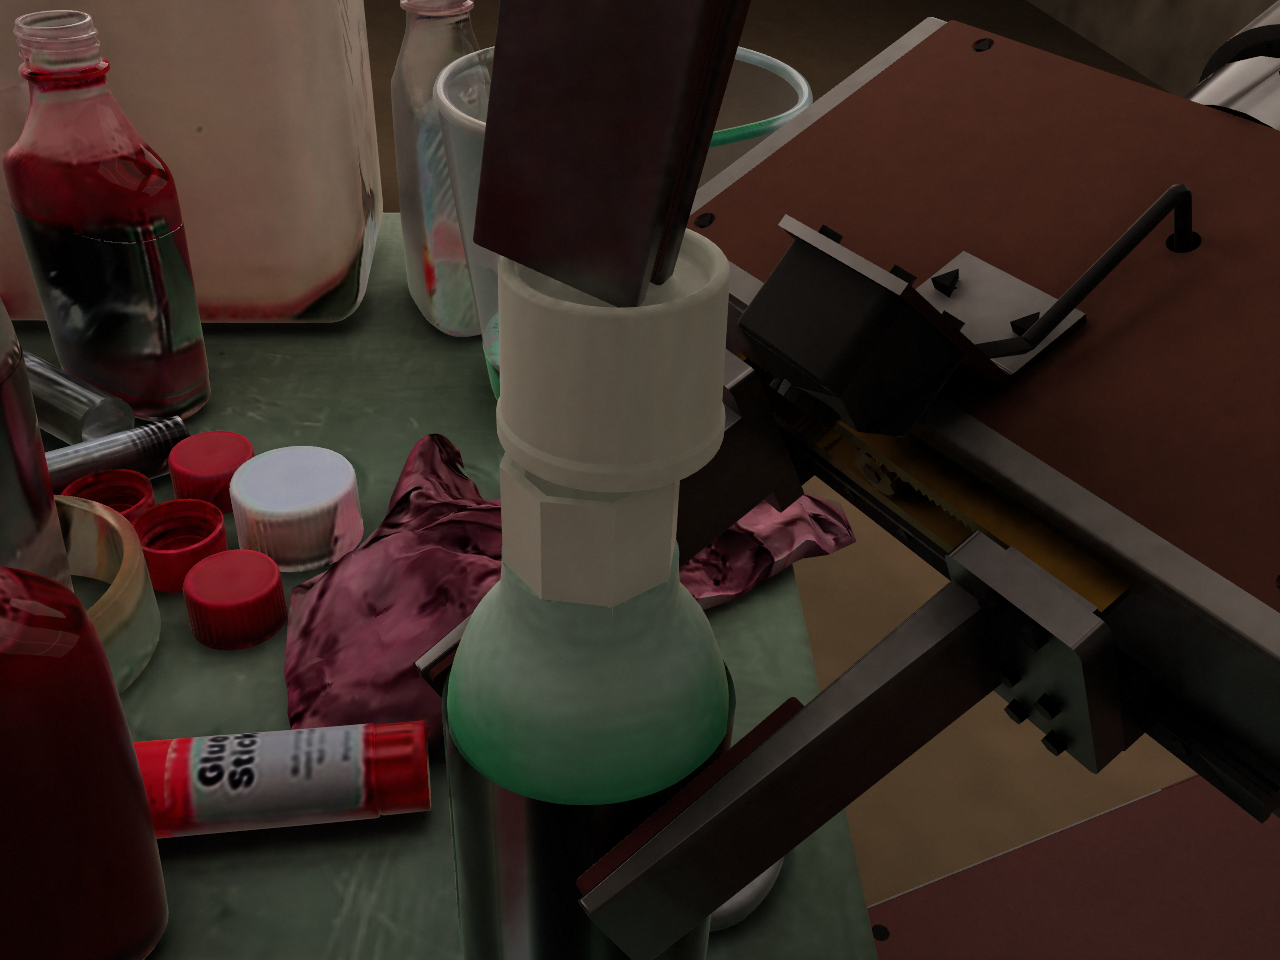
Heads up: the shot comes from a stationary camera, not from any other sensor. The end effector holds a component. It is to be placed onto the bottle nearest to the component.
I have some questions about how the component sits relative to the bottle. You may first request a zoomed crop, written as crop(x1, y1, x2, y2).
crop(390, 160, 820, 590)
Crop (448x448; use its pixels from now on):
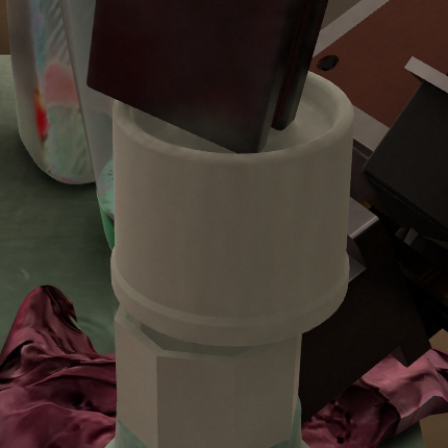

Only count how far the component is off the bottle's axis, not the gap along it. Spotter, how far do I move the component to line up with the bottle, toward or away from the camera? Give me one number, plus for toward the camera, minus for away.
+1 mm

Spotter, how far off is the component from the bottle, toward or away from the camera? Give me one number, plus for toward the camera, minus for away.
-1 mm

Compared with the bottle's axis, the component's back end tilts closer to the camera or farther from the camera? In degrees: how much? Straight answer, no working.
0°

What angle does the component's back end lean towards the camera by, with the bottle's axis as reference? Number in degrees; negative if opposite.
0

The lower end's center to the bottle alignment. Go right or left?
left

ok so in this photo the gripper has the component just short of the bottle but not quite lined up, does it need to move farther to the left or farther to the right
farther to the left

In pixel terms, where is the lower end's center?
[229, 284]

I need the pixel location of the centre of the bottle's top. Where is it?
[211, 306]

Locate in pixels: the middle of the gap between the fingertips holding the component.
[192, 95]

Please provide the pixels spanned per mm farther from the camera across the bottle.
4.2

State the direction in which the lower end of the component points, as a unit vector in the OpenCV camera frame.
[-0.03, 0.82, 0.58]

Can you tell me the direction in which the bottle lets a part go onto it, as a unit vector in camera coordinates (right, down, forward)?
[-0.04, 0.82, 0.57]

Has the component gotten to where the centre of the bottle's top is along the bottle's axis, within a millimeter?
no

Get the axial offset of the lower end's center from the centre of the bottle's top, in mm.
3 mm

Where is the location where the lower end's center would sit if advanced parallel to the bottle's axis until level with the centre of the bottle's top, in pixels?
[229, 302]
